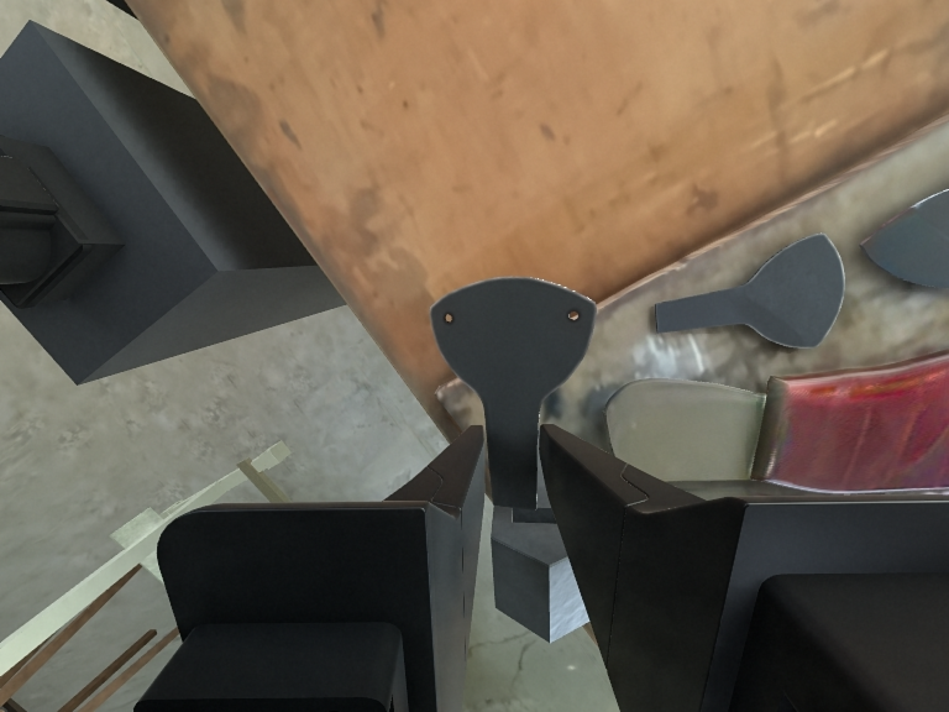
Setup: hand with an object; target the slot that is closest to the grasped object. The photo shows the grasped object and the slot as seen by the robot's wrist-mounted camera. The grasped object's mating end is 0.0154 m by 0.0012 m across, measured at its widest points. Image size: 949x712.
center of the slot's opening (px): (544, 515)
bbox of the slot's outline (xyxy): [511, 507, 578, 524]
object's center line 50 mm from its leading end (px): (508, 357)
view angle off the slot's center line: 49°
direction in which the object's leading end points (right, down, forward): [0.06, 0.98, 0.20]
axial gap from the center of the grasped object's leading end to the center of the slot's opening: 5.3 mm
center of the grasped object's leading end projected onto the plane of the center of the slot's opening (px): (515, 520)
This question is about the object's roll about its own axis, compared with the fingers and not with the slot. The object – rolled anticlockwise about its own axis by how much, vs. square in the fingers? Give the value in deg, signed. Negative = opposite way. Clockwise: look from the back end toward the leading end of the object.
-16
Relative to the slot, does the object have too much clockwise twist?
Yes.
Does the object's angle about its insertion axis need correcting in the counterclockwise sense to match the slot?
Yes.
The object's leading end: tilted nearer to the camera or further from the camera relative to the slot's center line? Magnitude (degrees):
nearer, 5°
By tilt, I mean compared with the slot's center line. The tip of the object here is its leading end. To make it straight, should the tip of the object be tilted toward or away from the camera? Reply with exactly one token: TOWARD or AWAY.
AWAY
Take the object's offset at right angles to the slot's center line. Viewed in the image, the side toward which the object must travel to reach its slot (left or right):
Right
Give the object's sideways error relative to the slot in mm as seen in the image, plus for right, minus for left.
-9.6 mm
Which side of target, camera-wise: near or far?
Near.
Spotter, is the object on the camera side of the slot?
Yes
